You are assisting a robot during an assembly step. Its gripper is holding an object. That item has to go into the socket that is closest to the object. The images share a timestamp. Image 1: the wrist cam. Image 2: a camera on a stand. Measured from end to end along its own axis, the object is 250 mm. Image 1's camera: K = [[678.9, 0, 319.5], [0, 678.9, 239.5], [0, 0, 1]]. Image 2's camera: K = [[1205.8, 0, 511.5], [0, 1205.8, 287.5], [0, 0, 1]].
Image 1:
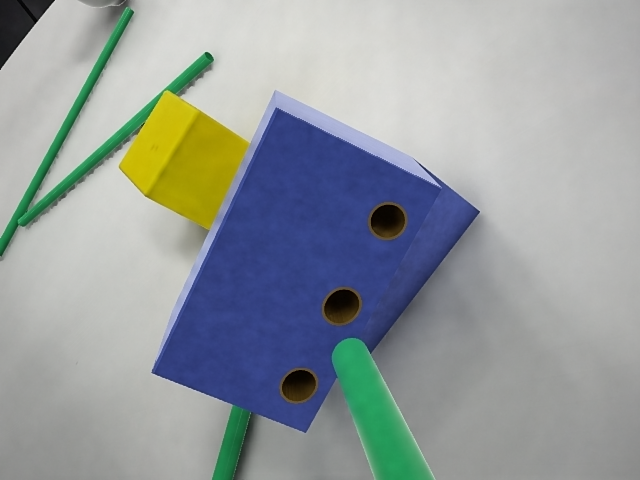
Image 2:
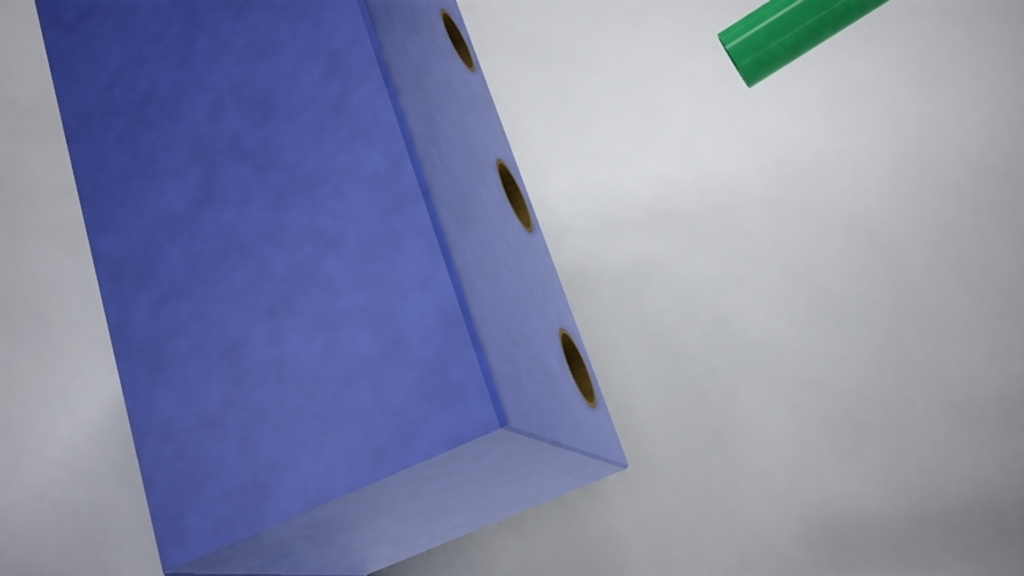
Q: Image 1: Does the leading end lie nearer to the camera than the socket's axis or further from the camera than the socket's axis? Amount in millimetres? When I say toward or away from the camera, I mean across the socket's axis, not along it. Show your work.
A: Image 1: leading end at (349, 355), socket at (341, 306)
Image 2: leading end at (733, 61), socket at (514, 195)
Let g be the gap along the axis, d the offset away from image 1's camera, and s the offset to the right in image 1
s ≈ -0.8 mm
In image 1 it looks 11.1 mm out along the axis: 0.41 g + 0.91 d = 11.1
In image 2 it looks 34.1 mm out along the axis: 0.98 g + 0.05 d + 0.2 s = 34.1
Solving: g = 35.1 mm, d = -3.6 mm
Answer: nearer, 3.6 mm

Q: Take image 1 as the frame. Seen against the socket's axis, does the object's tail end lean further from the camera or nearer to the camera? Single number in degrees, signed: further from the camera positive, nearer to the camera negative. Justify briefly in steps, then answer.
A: Leading end at (349, 355)
30 mm back along its center line: (375, 418)
If it were straight, that would be at (367, 434)
The difference has a component of 12.8 px nearer to the camera
At about 4.73 px/mm, that's 12.8 / 4.73 = 2.7 mm
Its tail end leans asin(2.7 / 30) = 5° that way, so its leading end points further from the camera
Answer: -5

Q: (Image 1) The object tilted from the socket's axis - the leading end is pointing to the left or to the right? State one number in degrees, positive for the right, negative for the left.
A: -4

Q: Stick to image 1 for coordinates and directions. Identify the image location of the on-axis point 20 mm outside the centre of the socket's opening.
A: (349, 339)

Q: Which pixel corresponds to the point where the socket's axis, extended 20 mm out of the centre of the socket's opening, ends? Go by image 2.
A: (642, 134)

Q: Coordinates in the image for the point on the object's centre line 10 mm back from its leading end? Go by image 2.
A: (799, 20)

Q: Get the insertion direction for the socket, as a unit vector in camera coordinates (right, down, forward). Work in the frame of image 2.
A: [-0.88, 0.40, 0.24]

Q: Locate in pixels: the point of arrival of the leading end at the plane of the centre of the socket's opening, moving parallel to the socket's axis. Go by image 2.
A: (501, 174)

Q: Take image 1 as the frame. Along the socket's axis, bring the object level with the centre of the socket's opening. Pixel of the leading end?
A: (335, 294)

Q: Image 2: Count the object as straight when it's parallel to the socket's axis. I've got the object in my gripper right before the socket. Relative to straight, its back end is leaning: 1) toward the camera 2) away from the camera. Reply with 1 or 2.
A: 2
